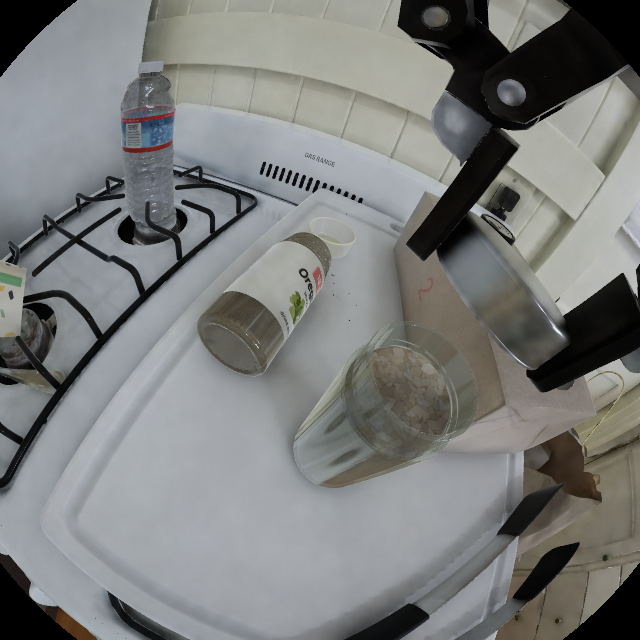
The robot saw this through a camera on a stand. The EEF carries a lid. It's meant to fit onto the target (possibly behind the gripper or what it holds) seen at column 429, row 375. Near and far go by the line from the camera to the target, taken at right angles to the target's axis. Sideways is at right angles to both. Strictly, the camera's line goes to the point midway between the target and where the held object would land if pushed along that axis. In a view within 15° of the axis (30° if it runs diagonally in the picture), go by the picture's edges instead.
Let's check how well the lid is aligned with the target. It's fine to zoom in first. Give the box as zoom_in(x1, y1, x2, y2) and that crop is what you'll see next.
zoom_in(290, 240, 640, 590)
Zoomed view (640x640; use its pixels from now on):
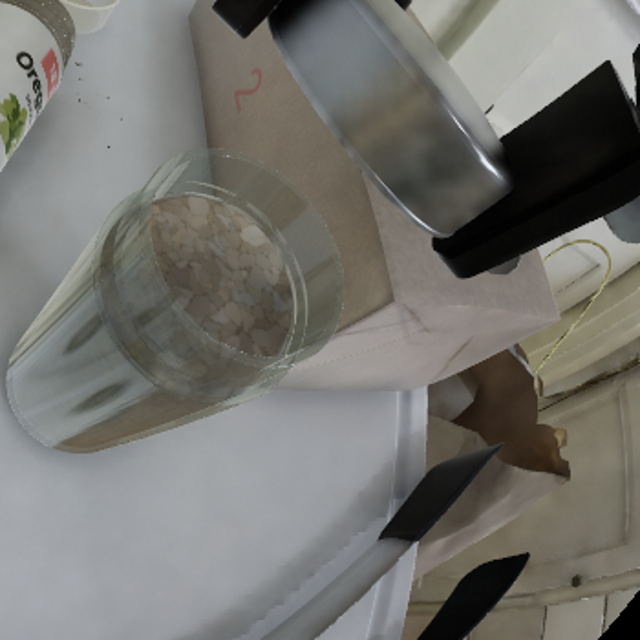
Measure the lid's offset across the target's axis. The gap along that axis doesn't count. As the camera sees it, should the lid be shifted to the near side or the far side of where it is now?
the near side
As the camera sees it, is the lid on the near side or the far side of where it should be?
the far side
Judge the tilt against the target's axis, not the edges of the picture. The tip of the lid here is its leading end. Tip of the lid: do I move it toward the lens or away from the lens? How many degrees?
Away from the lens, 10°
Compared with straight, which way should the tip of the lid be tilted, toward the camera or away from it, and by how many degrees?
Away from the camera, 10°
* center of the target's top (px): (254, 246)
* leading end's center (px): (369, 110)
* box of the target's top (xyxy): [139, 146, 344, 368]
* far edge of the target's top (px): (307, 195)
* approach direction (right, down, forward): [-0.27, 0.62, 0.74]
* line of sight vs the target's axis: 47 degrees
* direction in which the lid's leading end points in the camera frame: [-0.46, 0.59, 0.67]
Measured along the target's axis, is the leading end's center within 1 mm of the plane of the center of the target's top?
no
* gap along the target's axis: 22.1 mm
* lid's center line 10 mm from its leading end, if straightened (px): (410, 64)
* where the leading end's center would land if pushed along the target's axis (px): (290, 193)
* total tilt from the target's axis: 12 degrees
